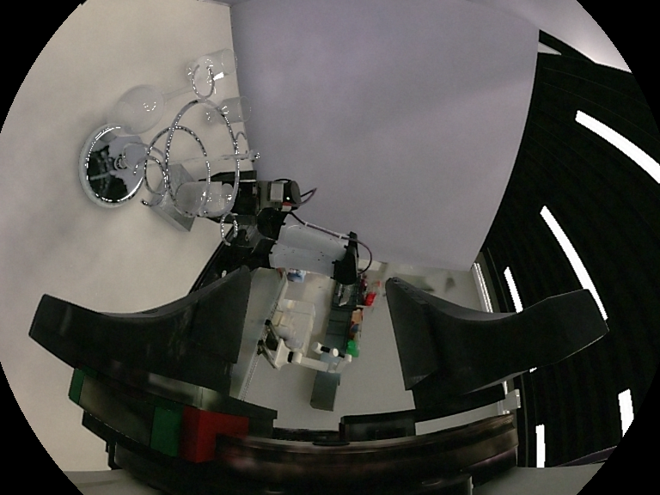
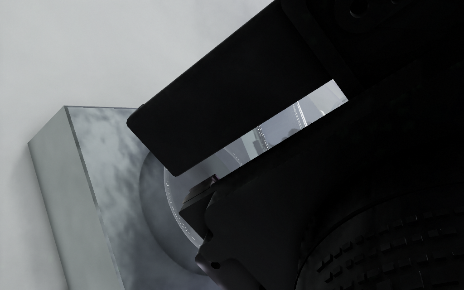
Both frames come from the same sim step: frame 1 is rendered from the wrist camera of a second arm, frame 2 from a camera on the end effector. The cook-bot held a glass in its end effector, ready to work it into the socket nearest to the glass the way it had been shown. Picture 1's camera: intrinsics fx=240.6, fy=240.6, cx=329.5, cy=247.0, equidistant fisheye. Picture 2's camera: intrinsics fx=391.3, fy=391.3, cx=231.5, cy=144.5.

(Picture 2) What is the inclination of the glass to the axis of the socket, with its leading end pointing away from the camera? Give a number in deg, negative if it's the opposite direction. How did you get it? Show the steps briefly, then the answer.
If it were straight, the glass would be seen about 51° from end-on
It's seen about 52° from end-on
Its back end leans 52 - 51 = 1° away from the camera, so its leading end points towards the camera
=> -1
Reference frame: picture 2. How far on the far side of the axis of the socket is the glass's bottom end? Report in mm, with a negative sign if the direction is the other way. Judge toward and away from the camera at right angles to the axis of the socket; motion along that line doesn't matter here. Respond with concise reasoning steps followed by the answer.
Picture 2: leading end at (217, 194), socket at (199, 202)
Picture 1: leading end at (187, 198), socket at (184, 199)
Let g be the gap along the axis, d the offset away from picture 2's camera, and s the offset downward in picture 2
s ≈ 0.7 mm
In picture 2 it looks 9.7 mm out along the axis: 0.74 g + 0.67 d = 9.7
In picture 1 it looks 4.9 mm out along the axis: 0.72 g - 0.63 d + 0.27 s = 4.9
Solving: g = 9.8 mm, d = 3.7 mm
=> 3.7
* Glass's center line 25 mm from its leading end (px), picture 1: (194, 198)
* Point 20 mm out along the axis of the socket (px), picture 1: (191, 199)
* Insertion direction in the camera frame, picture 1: [-0.99, -0.09, 0.15]
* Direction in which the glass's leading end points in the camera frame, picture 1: [-0.98, -0.09, 0.16]
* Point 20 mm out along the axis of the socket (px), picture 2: (227, 188)
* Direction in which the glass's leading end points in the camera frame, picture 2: [-0.72, 0.44, 0.54]
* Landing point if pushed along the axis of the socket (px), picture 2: (204, 201)
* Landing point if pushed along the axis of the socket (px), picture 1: (183, 198)
